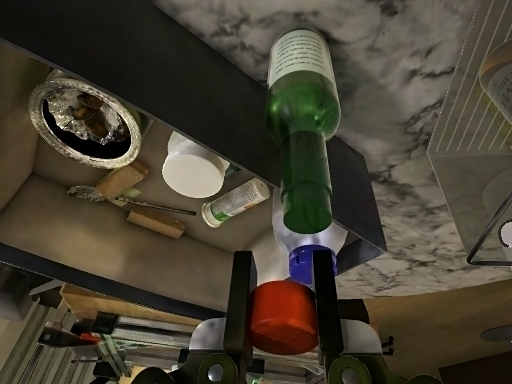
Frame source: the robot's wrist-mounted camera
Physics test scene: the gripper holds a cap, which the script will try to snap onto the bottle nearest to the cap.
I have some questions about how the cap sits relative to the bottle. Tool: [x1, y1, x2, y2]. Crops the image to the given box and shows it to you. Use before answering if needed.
[160, 154, 390, 384]
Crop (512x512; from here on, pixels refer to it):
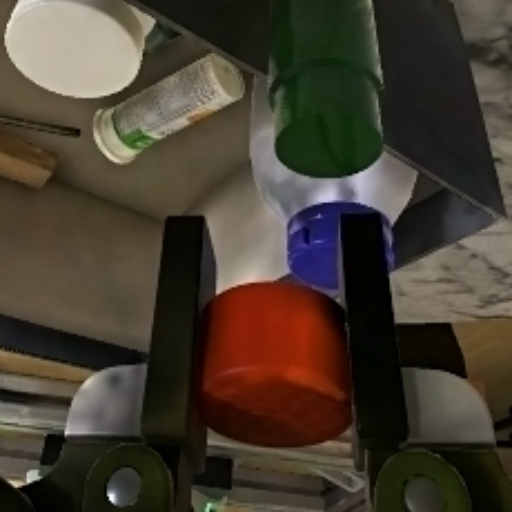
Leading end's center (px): (274, 325)
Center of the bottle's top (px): (328, 148)
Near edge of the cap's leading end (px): (271, 280)
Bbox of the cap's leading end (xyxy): [200, 280, 351, 364]
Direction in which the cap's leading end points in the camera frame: [0.08, -0.64, 0.77]
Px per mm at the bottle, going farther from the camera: 2.9
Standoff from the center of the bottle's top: 39.5 mm
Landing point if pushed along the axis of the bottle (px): (276, 141)
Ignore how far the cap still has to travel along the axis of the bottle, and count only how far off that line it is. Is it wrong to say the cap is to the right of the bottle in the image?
Yes
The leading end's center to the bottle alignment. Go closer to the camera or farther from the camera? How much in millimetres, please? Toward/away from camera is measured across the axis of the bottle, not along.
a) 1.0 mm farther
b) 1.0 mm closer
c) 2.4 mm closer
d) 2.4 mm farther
d
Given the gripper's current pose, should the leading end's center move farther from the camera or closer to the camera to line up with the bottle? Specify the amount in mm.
2.4 mm farther
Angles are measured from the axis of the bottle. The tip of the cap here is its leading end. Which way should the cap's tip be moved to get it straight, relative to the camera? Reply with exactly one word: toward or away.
toward
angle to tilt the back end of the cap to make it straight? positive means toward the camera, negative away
-8°
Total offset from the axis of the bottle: 10.9 mm
